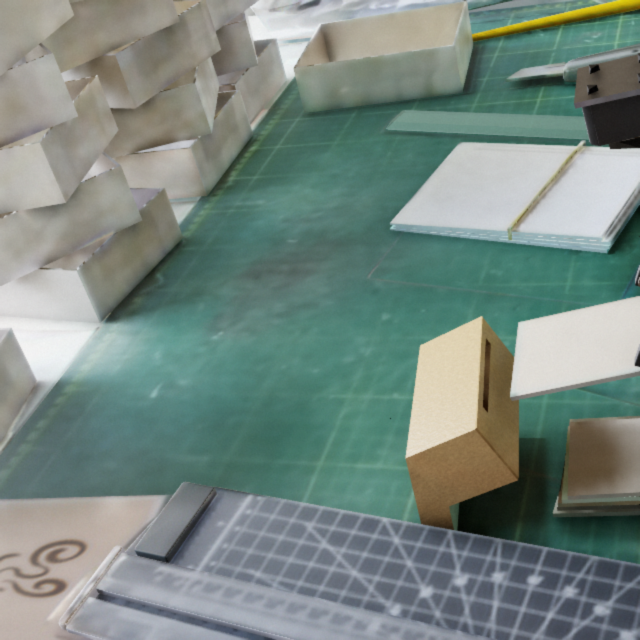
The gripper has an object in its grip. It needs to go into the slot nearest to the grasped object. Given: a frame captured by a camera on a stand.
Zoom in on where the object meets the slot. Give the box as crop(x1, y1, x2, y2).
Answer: crop(420, 250, 640, 470)
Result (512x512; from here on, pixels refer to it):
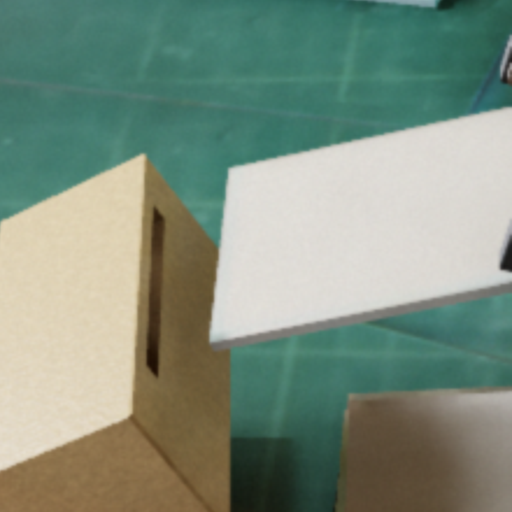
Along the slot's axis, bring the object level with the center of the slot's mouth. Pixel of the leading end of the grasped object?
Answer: [164, 281]
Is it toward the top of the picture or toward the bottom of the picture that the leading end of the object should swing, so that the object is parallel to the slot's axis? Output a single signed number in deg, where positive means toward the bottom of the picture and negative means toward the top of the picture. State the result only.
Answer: 12
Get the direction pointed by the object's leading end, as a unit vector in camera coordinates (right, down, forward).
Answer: [-0.86, 0.22, 0.46]
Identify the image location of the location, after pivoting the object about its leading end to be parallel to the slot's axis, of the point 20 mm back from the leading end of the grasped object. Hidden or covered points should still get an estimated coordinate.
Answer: [319, 212]
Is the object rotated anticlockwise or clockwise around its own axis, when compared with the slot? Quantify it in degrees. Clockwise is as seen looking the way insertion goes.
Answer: anticlockwise, 5 deg
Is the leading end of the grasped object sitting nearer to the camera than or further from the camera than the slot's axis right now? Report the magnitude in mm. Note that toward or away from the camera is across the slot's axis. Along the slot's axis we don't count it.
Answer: further, 5.2 mm
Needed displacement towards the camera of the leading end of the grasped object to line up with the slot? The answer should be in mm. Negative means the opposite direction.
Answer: 5.2
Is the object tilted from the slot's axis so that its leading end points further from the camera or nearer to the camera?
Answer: nearer
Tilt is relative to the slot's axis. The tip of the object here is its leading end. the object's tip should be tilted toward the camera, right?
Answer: no
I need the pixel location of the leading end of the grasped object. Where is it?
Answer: [218, 257]
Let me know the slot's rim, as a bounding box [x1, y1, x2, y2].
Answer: [145, 204, 164, 379]
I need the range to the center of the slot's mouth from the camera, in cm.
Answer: 42.0 cm
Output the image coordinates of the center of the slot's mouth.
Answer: [155, 288]
